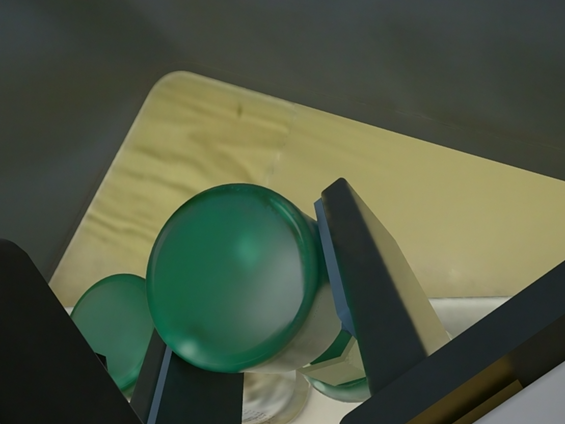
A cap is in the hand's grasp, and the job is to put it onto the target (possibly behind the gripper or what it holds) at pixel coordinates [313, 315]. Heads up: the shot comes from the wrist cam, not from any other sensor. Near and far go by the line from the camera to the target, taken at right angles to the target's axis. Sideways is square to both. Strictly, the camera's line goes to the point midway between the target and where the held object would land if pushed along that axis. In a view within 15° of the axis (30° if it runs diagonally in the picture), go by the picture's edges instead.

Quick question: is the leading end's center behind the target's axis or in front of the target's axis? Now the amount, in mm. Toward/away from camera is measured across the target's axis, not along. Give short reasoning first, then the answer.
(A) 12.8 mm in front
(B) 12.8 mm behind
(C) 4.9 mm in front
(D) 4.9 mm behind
Leading end at (274, 290), target at (313, 315)
Gap along the axis ≈ 29.2 mm
Pushed straight on, it lands at (329, 321)
Its miss has a component of 17.7 px toward the viewer
Scale that way ≈ 3.6 px/mm
Offset = 17.7 / 3.6 = 4.9 mm
Answer: C
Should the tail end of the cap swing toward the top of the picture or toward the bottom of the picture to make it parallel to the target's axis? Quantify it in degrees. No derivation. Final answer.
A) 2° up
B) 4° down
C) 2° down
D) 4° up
D
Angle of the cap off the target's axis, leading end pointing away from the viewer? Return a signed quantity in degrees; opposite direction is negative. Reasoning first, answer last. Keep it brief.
Leading end at (274, 290)
20 mm back along its center line: (232, 276)
If it were straight, that would be at (224, 263)
The difference has a component of 11.8 px toward the viewer
At about 4.34 px/mm, that's 11.8 / 4.34 = 2.7 mm
Its tail end leans asin(2.7 / 20) = 8° that way, so its leading end points away from the viewer
Answer: 8
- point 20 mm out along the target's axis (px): (275, 295)
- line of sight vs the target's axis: 29°
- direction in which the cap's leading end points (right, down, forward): [0.35, 0.21, 0.91]
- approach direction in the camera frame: [0.43, 0.33, 0.84]
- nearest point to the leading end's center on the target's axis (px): (255, 284)
